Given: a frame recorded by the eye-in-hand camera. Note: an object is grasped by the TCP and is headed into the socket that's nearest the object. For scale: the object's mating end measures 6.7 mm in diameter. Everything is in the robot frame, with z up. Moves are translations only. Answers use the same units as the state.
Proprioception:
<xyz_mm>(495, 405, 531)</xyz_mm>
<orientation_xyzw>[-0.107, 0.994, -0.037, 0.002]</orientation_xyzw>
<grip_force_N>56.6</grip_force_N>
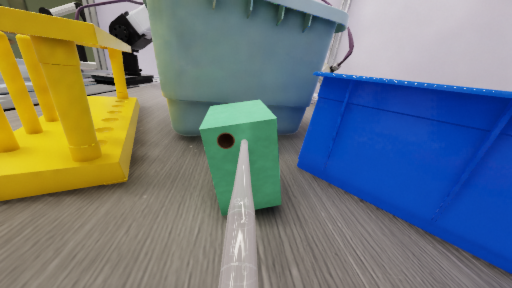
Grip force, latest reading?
56.6 N
